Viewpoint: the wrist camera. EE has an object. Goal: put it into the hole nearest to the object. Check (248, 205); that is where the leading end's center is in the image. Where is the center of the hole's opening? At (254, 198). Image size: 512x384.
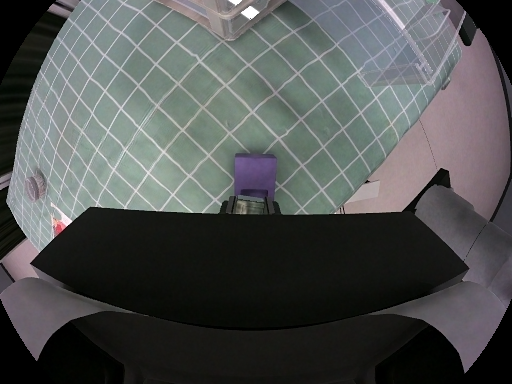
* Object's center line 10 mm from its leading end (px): (249, 208)
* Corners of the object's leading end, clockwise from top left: (236, 194), (263, 198), (260, 216), (234, 212)
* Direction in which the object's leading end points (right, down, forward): [-0.07, -0.24, 0.97]
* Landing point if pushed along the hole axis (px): (248, 201)
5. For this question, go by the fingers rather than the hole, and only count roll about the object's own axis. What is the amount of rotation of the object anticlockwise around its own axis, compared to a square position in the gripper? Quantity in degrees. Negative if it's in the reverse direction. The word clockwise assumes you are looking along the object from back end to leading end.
-8.1
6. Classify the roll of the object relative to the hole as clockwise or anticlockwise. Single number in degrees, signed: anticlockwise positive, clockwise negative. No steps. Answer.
-7.5
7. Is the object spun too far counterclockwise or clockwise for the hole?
Clockwise
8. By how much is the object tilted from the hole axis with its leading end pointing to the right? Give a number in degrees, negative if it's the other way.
-0.7
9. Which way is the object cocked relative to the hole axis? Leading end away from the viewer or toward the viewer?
Away
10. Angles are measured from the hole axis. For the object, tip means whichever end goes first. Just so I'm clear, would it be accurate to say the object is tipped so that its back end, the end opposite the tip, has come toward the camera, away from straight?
Yes
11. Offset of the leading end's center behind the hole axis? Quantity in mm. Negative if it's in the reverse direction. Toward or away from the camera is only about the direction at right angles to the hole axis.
2.7
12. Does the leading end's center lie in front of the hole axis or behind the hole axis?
Behind
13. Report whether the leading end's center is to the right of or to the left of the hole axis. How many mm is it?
6.9 mm left
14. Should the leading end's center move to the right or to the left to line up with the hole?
Right
